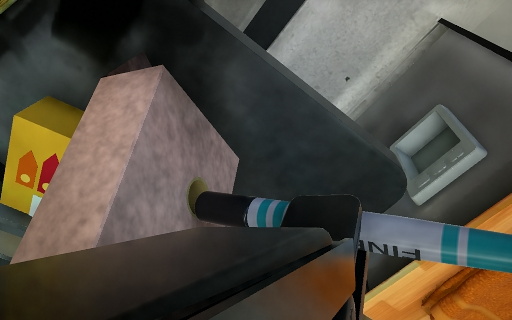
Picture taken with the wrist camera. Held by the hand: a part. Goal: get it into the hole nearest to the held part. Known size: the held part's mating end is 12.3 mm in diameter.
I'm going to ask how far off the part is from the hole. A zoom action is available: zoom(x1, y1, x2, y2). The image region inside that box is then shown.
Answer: zoom(140, 140, 310, 310)
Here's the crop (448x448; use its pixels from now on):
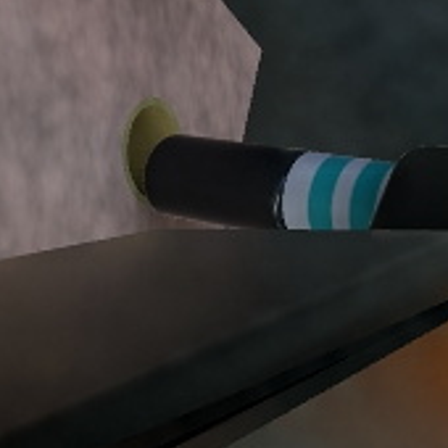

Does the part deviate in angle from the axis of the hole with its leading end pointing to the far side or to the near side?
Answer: far side

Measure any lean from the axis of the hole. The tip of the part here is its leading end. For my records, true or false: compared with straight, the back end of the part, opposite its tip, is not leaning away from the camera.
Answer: True

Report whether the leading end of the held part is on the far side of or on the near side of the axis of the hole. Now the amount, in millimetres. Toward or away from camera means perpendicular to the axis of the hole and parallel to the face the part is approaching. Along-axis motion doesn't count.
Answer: 5 mm to the near side

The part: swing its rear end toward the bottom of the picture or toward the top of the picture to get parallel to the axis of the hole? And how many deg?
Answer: 7° up

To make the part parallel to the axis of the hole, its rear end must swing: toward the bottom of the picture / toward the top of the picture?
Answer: up

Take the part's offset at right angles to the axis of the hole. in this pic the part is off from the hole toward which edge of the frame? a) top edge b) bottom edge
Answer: b

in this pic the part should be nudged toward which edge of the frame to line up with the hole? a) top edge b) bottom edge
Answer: a

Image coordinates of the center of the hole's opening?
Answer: [154, 151]

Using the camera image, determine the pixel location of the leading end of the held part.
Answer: [166, 173]

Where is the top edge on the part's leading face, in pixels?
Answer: [169, 133]

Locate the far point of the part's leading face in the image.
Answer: [192, 173]

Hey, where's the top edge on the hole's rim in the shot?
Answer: [154, 104]

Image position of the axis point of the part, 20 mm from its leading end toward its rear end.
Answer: [272, 190]

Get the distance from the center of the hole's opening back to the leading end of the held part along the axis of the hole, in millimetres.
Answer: 5

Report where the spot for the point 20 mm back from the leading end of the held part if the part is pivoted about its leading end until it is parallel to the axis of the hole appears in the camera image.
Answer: [285, 171]

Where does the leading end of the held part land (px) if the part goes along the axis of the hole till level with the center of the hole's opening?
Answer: [138, 174]
